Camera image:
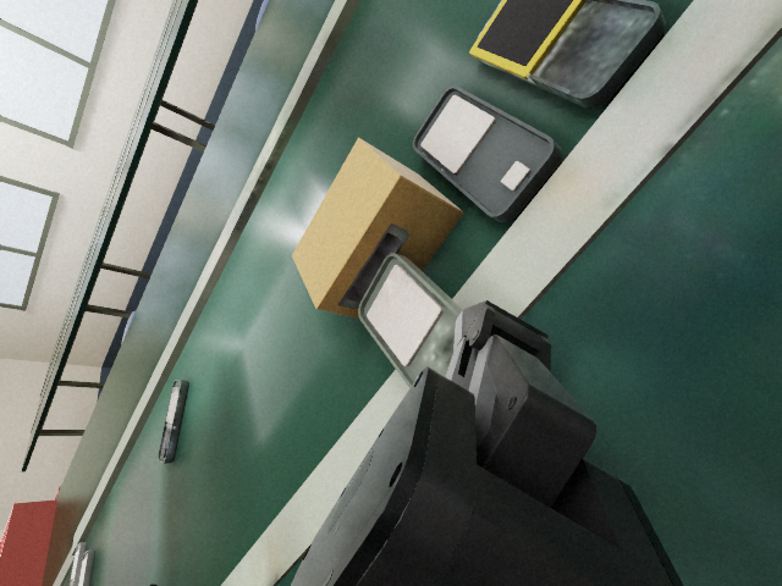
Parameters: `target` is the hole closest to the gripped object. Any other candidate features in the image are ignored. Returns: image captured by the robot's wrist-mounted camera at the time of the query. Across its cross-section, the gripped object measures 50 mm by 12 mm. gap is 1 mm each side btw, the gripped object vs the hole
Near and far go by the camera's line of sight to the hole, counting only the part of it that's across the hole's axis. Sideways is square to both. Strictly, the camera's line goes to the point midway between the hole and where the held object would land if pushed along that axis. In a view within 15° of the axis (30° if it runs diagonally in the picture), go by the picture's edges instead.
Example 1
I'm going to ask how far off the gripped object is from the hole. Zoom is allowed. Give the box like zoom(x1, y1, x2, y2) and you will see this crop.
zoom(290, 210, 510, 430)
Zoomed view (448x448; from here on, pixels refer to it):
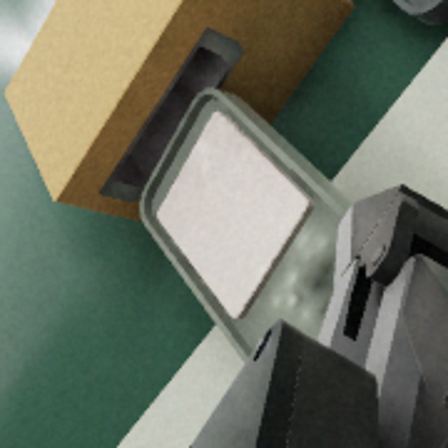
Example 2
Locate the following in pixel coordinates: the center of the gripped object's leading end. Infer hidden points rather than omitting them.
(181, 148)
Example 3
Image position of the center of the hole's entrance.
(171, 121)
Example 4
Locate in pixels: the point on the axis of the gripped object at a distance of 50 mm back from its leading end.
(263, 241)
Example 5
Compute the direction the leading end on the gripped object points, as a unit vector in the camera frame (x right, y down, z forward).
[-0.48, -0.53, 0.70]
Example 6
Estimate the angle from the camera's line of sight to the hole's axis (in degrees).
42°
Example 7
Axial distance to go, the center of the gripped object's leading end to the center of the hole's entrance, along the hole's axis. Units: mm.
1.5 mm
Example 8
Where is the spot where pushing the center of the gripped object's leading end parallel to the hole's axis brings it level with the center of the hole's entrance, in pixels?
(179, 146)
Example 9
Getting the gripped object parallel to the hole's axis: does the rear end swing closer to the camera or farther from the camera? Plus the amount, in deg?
Farther, 1°
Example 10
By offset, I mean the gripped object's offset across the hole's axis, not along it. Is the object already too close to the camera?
No
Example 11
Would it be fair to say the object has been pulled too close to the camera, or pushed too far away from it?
pushed
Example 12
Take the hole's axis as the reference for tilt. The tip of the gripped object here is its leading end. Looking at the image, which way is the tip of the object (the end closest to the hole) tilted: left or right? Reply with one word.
left
